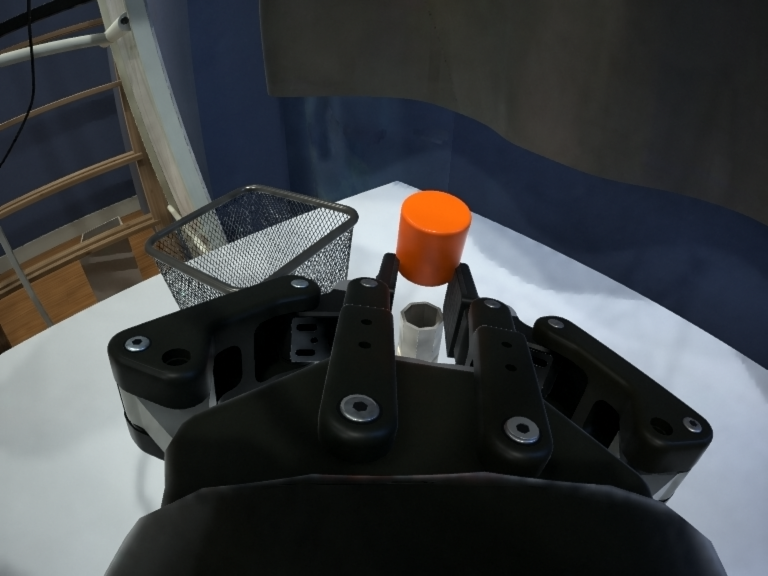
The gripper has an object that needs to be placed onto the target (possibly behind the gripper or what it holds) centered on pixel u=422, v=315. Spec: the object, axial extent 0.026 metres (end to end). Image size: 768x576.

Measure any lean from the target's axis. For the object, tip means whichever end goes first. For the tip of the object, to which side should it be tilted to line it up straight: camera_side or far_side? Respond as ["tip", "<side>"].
["tip", "camera_side"]
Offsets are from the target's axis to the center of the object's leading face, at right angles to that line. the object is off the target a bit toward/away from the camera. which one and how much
toward, 1.6 mm
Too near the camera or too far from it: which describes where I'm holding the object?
Too near the camera.
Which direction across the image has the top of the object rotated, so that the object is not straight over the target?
Right
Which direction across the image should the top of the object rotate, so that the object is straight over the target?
Left
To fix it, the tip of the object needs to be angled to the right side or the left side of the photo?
It needs to be angled to the right side.
